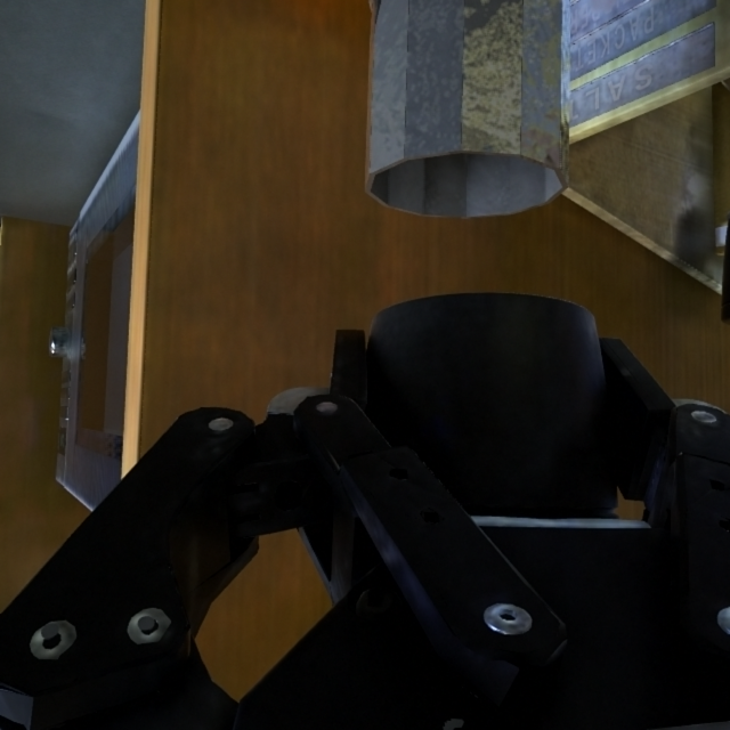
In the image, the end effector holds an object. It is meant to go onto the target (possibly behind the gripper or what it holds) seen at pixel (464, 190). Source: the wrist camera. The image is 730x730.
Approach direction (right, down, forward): [0.02, -1.00, 0.08]
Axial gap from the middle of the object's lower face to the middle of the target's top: 34.2 mm
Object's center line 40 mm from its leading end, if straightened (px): (478, 493)
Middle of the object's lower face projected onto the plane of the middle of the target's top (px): (481, 179)
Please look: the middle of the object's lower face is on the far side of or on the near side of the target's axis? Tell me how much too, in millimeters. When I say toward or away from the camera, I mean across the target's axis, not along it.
Near side, 7.4 mm
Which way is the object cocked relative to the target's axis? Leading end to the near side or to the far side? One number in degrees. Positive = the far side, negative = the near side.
5
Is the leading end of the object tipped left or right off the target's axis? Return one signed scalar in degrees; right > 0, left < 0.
-1
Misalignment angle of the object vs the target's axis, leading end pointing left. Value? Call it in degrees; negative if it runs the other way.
1
